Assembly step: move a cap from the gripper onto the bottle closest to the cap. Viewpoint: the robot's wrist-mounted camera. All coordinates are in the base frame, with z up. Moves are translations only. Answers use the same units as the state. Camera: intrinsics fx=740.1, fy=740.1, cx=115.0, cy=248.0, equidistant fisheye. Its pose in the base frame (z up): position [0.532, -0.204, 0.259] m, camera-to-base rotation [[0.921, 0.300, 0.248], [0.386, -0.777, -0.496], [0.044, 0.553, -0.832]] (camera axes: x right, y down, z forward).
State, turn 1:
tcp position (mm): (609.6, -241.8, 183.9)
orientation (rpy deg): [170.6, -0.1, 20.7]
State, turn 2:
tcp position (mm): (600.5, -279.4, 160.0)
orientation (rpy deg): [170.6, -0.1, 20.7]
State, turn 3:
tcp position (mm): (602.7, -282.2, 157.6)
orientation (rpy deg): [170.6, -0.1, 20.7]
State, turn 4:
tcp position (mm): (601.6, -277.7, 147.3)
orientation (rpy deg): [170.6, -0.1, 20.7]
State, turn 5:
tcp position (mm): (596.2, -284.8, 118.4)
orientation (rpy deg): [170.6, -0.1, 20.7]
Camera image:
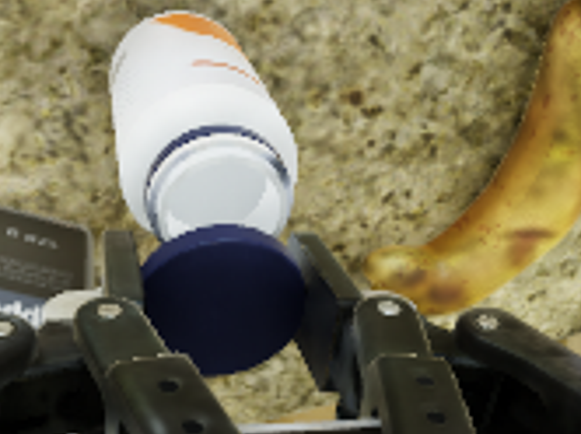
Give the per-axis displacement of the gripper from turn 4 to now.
(-5.4, -7.1, -28.9)
